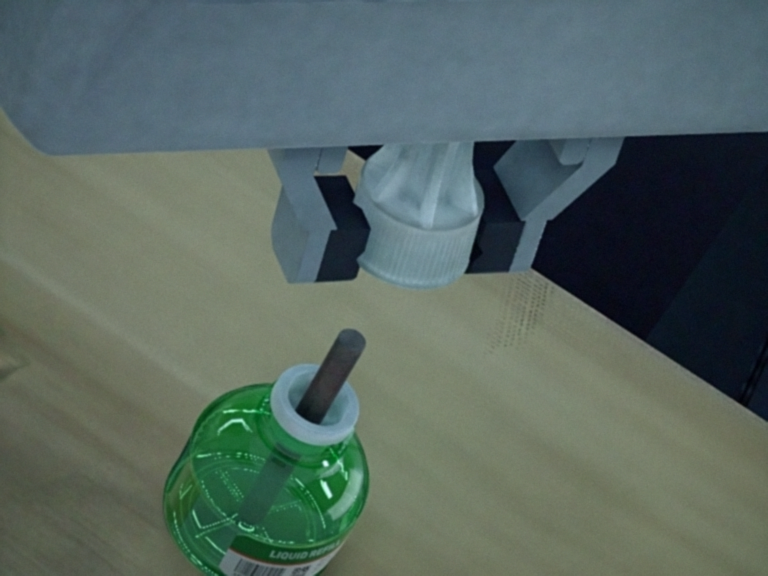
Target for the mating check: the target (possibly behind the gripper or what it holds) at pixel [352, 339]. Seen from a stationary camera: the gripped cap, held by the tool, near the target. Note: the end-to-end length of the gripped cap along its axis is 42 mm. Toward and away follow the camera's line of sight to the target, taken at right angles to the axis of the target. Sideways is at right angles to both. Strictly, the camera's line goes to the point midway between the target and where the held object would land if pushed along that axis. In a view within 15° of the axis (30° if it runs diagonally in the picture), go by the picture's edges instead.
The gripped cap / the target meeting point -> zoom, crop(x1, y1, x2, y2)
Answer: crop(230, 50, 580, 400)
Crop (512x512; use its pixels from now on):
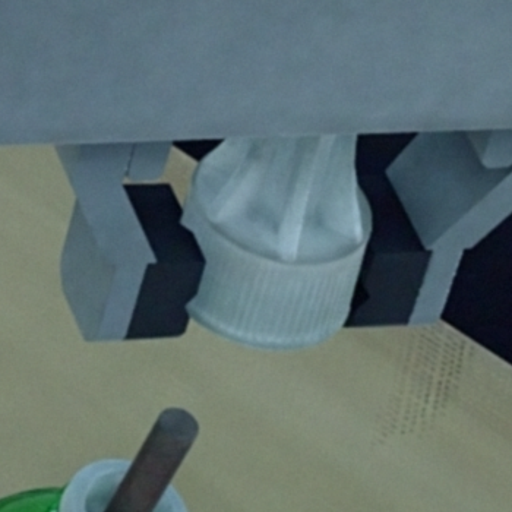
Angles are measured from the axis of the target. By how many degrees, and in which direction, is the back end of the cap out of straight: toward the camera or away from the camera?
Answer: 5.4°, away from the camera
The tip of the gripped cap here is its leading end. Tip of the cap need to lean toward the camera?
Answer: No
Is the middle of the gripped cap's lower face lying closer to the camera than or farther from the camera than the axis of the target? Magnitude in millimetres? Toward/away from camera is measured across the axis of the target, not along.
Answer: closer, 3 mm
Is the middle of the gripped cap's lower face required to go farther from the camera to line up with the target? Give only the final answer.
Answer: yes
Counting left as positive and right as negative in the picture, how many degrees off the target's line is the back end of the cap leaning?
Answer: 9.8°
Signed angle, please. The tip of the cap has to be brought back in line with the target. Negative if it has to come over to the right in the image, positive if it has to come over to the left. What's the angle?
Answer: 9.8°
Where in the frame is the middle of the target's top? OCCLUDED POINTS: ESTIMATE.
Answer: [179, 423]
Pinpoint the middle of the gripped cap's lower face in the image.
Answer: [255, 287]
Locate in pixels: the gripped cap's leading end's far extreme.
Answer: [287, 234]
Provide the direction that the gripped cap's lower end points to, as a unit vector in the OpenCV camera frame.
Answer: [-0.22, 0.73, 0.65]
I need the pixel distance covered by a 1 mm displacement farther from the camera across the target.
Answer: 4.7
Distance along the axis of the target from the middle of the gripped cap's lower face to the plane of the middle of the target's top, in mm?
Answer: 38 mm
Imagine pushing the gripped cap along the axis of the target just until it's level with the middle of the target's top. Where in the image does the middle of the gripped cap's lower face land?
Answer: [171, 433]
